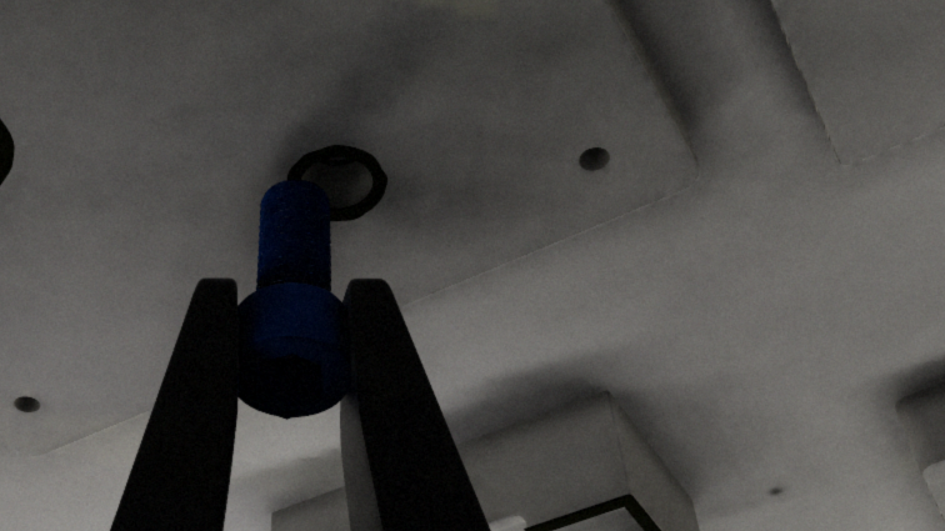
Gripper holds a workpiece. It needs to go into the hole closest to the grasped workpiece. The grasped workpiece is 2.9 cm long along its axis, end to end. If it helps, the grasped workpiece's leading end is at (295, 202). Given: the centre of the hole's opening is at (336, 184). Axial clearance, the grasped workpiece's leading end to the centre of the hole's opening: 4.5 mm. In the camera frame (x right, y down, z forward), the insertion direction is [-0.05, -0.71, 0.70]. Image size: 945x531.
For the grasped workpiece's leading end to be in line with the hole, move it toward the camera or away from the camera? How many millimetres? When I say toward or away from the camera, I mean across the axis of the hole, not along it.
away, 1 mm
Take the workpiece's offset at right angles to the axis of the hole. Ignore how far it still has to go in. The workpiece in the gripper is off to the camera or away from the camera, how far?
To the camera, 1 mm.
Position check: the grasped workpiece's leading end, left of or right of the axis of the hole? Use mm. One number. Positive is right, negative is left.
-5
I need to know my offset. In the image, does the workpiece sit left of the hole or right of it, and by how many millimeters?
Left of it, 5 mm
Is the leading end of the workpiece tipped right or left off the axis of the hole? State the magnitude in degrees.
0°
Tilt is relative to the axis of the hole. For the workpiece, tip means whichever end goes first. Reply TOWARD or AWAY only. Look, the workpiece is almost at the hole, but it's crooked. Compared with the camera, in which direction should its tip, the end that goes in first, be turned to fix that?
TOWARD
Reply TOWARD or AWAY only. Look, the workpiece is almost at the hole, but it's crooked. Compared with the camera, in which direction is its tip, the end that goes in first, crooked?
AWAY
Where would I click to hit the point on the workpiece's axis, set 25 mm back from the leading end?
(291, 354)
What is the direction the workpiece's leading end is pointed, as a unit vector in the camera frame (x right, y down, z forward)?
[-0.06, -0.66, 0.75]
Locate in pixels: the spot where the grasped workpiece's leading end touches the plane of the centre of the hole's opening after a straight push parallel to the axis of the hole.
(296, 177)
